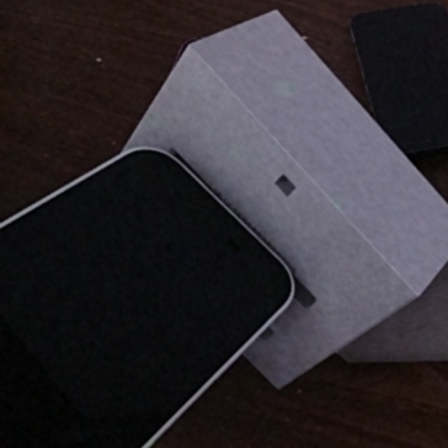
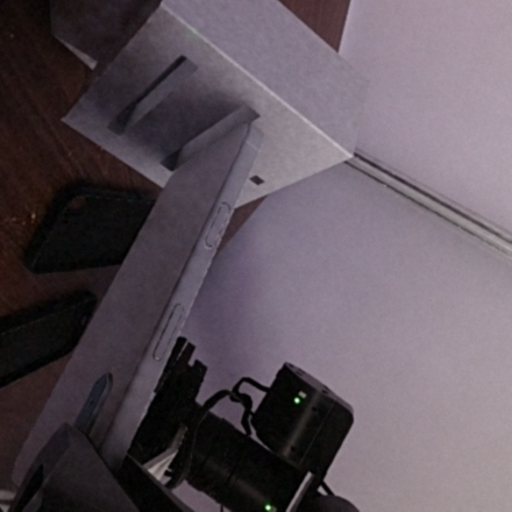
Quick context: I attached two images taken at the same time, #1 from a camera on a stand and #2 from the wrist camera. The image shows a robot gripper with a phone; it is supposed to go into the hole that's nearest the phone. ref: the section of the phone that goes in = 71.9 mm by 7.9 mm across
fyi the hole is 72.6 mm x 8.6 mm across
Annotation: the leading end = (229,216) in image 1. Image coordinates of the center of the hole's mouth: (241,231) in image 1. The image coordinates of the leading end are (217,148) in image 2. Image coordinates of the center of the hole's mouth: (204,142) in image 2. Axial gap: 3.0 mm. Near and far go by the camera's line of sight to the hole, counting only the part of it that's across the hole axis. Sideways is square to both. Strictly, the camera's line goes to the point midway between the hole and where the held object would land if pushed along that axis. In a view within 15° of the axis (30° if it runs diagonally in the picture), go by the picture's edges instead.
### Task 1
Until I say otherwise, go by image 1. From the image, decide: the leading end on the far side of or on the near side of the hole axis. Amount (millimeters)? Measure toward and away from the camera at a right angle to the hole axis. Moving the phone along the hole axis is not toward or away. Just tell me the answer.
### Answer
4 mm to the near side

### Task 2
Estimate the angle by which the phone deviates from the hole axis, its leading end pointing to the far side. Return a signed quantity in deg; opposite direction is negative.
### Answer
-3

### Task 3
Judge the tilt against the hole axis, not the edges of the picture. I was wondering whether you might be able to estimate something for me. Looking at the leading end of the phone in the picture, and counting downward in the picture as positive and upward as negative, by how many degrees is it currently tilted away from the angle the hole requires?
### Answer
-2°

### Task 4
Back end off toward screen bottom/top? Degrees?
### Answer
Toward screen bottom, 2°

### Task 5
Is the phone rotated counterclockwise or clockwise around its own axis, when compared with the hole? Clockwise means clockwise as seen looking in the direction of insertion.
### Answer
counterclockwise
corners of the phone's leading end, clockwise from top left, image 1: (170,149), (295,271), (285,280), (163,161)
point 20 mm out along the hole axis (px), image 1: (202,260)
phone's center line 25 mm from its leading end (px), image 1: (177,256)
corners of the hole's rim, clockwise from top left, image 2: (158,162), (245,103), (261,116), (171,172)
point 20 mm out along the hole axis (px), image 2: (189,176)
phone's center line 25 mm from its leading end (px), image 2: (195,191)
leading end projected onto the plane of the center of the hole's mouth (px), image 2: (219,143)
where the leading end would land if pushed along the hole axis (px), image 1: (235,212)

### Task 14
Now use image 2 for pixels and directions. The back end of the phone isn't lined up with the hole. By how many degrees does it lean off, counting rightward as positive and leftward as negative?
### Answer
-4°
